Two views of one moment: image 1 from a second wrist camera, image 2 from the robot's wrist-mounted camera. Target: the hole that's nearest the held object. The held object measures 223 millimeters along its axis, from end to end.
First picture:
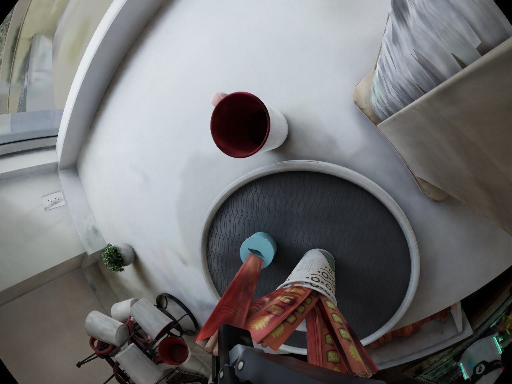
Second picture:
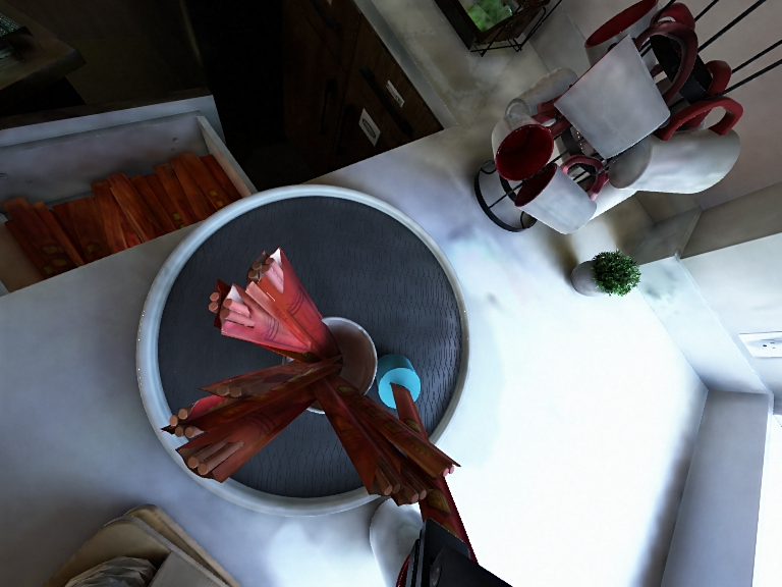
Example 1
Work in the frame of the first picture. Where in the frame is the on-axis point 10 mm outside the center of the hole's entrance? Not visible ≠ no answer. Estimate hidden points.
x=255, y=254

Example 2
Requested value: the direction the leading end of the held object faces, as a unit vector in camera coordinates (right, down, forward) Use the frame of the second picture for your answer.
[-0.09, -0.02, 1.00]

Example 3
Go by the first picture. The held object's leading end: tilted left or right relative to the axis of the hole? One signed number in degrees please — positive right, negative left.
-1

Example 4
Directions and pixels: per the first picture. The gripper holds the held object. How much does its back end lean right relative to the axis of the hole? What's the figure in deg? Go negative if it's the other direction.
1

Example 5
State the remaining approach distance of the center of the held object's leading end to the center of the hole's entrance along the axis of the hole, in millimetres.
Hard to tell at this size: probably 0 to 8 mm. A closer look would settle it.

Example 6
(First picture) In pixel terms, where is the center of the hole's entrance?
x=256, y=253

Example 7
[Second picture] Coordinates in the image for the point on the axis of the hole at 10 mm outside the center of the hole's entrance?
x=401, y=392

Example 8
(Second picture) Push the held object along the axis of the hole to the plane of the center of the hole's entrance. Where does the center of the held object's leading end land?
x=398, y=384

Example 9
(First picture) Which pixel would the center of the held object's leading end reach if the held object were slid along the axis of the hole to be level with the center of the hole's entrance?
x=257, y=255

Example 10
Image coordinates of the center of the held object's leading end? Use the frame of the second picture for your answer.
x=399, y=385

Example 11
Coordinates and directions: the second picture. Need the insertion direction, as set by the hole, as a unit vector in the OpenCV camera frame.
[-0.12, -0.09, 0.99]

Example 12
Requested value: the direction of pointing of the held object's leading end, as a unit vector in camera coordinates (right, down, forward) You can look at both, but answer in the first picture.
[0.12, 0.03, 0.99]

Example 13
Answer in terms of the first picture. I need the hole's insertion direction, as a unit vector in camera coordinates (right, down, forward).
[0.15, 0.11, 0.98]

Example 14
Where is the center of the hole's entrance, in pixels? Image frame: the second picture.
x=399, y=388

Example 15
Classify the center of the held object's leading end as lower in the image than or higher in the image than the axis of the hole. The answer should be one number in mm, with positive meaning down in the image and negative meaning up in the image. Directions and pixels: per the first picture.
5

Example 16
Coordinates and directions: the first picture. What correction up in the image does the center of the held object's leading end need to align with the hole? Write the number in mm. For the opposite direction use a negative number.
5

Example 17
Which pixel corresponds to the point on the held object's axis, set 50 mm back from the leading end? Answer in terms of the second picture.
x=404, y=403

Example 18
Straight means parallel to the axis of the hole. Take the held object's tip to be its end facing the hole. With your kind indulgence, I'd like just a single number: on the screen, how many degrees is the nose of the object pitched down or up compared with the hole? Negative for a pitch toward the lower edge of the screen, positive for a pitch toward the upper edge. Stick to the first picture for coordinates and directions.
+5°

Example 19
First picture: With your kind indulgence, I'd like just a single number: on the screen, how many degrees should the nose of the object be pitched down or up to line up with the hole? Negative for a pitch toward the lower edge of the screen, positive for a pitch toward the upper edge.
-5°

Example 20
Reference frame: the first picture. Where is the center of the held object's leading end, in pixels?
x=257, y=256

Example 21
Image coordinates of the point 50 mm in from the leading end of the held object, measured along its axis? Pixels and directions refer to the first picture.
x=252, y=266

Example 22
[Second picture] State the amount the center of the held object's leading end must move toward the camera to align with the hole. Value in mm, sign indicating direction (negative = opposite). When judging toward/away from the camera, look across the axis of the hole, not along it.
-5

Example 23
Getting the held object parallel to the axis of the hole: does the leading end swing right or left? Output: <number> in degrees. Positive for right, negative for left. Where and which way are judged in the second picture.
0
